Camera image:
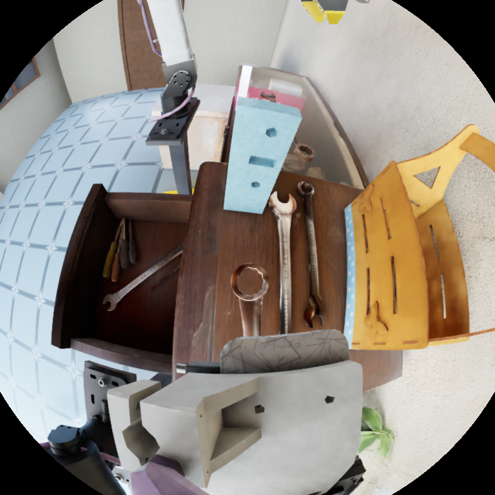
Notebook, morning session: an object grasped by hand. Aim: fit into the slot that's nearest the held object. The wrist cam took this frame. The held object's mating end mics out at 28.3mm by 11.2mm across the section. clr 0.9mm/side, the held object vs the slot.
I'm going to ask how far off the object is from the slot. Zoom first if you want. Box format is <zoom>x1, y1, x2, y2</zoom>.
<zoom>80, 40, 380, 340</zoom>
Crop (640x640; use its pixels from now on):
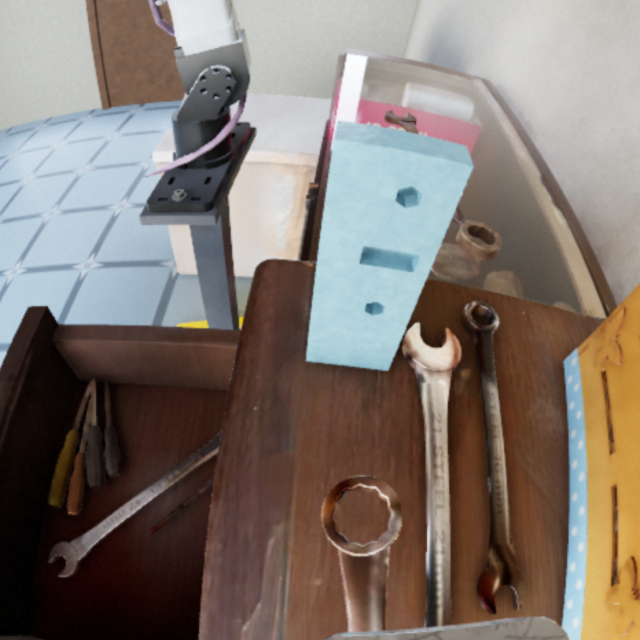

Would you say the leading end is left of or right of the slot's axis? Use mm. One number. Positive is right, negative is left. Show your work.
Leading end at [361, 477], slot at [389, 259]
Gap along the axis ≈ 118.7 mm
Pushed straight in, it lands at [368, 259]
Its miss has a component of 20.6 px left
Scale that way ≈ 1.92 px/mm
Offset = 20.6 / 1.92 = 10.7 mm
So: -10.7

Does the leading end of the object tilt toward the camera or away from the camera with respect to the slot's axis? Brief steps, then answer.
If it were straight, the object would be seen about 71° from end-on
It's seen about 80° from end-on
Its back end leans 80 - 71 = 9° away from the camera, so its leading end points toward the camera
So: Toward

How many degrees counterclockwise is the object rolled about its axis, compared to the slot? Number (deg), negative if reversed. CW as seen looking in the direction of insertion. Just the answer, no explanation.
15
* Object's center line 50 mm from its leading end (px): [366, 610]
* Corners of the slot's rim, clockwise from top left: [363, 246], [420, 255], [414, 272], [359, 263]
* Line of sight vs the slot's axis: 42°
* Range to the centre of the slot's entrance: 22.7 cm
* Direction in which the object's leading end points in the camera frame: [-0.04, -0.97, 0.25]
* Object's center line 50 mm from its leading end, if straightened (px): [355, 611]
